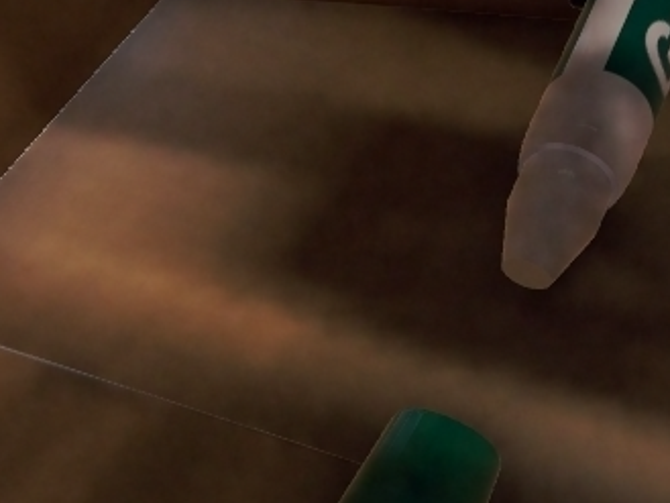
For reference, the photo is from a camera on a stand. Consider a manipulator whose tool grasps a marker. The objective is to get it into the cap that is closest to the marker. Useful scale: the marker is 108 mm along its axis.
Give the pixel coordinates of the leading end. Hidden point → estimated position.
[526, 274]
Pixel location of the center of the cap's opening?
[447, 440]
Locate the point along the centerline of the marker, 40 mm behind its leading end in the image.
[620, 59]
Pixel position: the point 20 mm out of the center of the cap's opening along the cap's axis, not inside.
[501, 328]
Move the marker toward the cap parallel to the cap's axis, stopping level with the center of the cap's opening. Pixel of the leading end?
[449, 433]
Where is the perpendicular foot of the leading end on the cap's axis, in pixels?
[522, 285]
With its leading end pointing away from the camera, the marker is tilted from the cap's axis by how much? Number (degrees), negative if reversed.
12.4
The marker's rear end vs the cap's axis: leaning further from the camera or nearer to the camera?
Nearer
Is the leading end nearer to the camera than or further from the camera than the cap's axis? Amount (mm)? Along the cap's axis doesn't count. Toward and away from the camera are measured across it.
Nearer, 2.7 mm
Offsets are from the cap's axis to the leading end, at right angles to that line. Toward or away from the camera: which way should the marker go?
Away from the camera
